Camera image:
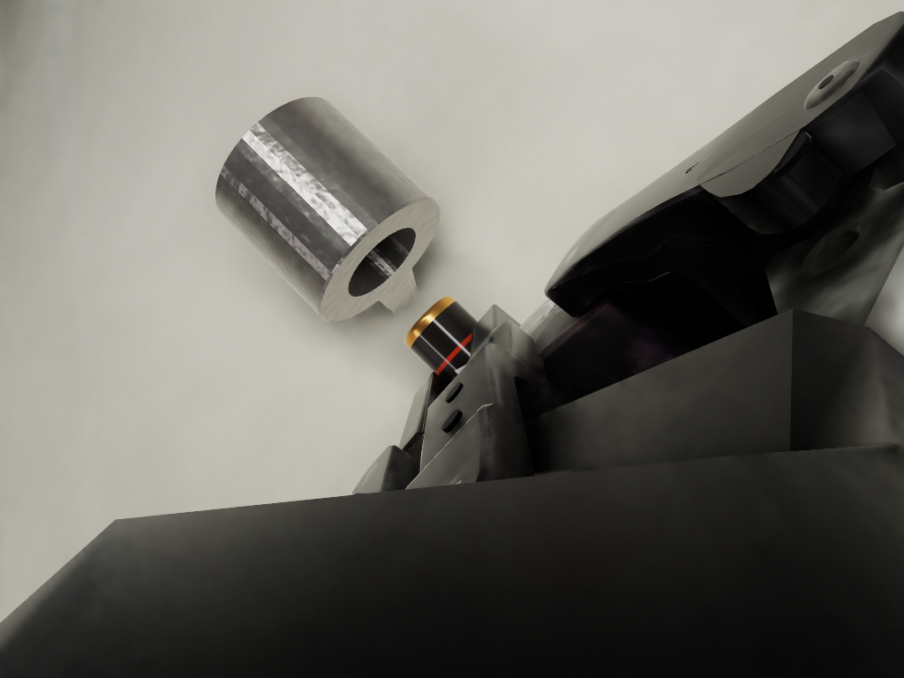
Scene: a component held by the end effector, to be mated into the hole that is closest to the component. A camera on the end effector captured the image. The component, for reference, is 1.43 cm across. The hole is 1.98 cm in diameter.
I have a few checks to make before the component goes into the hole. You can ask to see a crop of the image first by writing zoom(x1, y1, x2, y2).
zoom(320, 140, 530, 350)
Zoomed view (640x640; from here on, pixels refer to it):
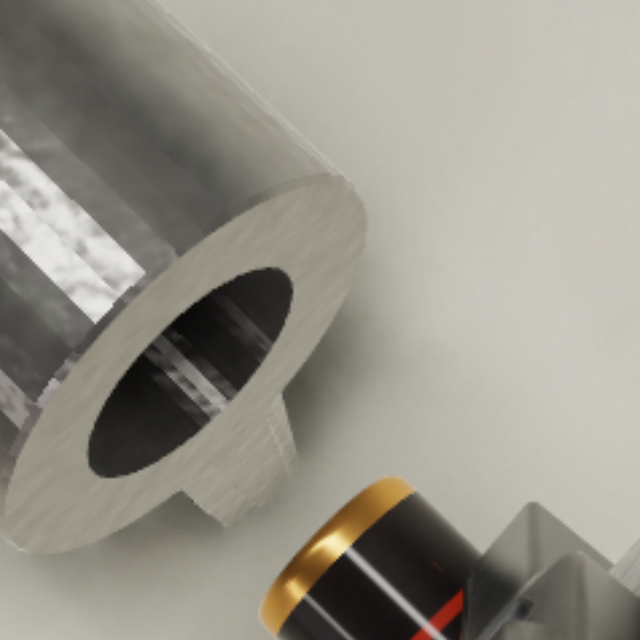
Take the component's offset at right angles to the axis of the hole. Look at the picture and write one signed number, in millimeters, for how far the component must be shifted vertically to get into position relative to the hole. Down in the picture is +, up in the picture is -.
-1.8 mm
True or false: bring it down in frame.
False
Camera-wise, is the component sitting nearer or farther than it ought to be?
nearer
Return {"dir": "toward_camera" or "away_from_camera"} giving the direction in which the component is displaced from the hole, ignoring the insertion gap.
{"dir": "toward_camera"}
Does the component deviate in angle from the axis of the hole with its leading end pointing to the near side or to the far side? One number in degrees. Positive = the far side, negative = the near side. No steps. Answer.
-7
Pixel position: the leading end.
(323, 542)
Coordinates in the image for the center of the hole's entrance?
(191, 374)
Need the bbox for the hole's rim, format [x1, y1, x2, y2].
[87, 268, 292, 478]
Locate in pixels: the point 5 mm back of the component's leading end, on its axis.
(376, 593)
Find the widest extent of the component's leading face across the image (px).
205 px
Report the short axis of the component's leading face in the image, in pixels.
29 px
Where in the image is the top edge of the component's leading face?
(396, 466)
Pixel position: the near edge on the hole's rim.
(155, 337)
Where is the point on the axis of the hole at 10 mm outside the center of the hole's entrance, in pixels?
(288, 470)
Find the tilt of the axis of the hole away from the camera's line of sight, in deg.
70°
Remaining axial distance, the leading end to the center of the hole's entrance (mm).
15.9 mm
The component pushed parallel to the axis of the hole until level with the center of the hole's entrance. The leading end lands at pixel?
(166, 386)
